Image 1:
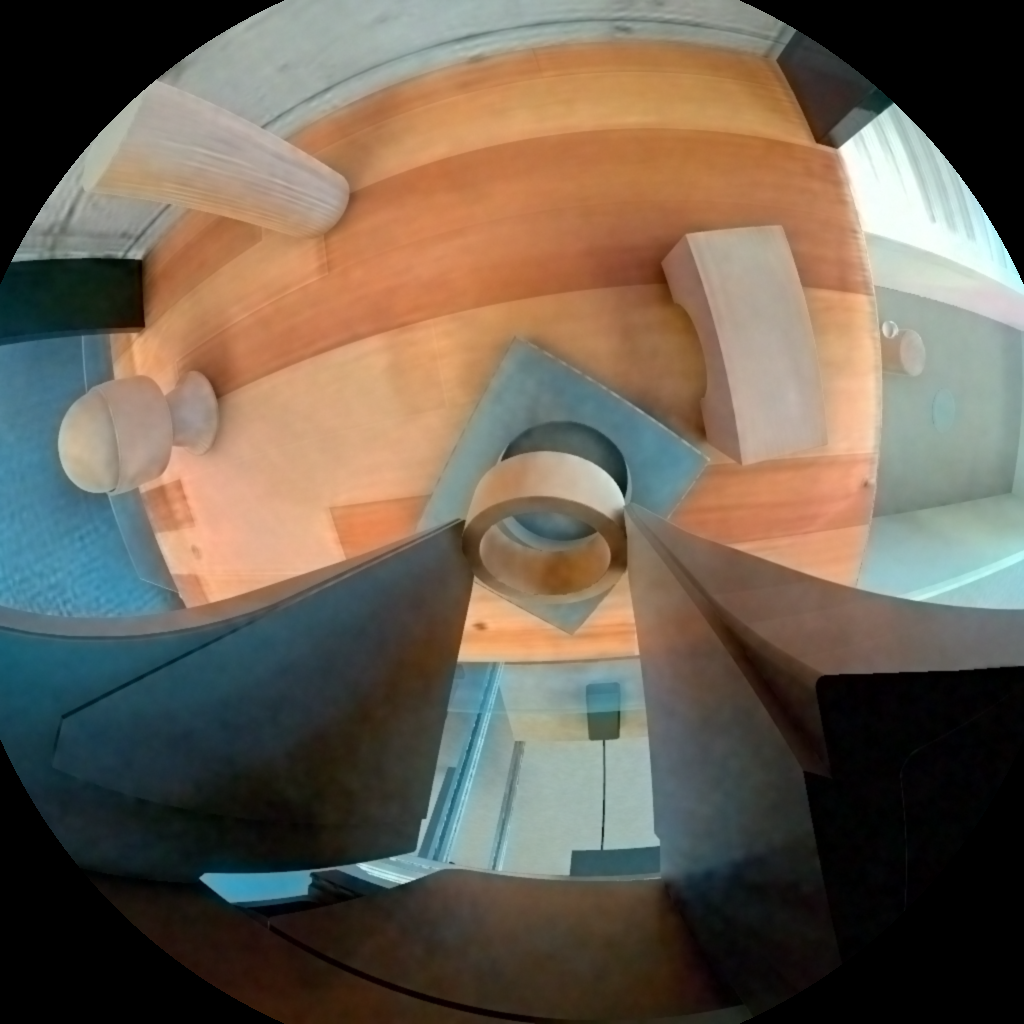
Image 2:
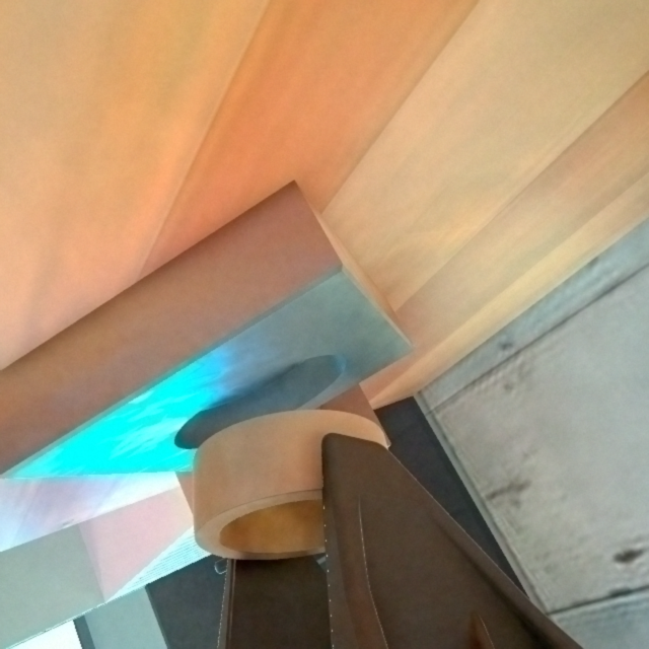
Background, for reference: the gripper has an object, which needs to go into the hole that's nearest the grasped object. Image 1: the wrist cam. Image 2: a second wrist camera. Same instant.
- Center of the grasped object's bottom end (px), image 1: [548, 513]
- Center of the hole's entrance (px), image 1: [561, 490]
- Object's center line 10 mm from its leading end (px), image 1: [546, 542]
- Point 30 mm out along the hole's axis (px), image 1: [556, 534]
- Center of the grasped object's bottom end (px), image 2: [290, 455]
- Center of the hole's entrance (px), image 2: [263, 404]
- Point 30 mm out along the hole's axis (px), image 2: [325, 533]
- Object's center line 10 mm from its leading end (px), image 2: [296, 502]
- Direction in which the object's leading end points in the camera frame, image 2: [-0.15, -0.81, 0.57]
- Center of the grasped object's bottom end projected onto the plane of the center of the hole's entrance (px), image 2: [263, 399]
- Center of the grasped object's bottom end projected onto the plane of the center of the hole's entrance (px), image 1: [551, 496]

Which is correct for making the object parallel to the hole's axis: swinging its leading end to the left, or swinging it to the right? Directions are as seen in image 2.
Left

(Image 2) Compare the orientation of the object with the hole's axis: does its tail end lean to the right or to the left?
Left

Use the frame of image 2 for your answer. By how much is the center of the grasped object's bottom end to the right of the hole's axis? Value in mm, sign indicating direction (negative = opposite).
0.4

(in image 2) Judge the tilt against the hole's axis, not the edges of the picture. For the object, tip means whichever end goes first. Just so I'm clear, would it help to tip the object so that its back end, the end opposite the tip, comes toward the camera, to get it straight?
No

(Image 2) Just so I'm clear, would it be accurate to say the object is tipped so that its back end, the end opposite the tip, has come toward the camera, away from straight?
Yes

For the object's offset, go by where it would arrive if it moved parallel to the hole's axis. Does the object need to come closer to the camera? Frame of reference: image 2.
No.

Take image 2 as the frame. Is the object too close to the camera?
Yes.

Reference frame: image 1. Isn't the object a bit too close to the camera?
No

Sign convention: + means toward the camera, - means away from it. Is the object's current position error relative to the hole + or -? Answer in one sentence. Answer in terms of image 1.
The error is -.
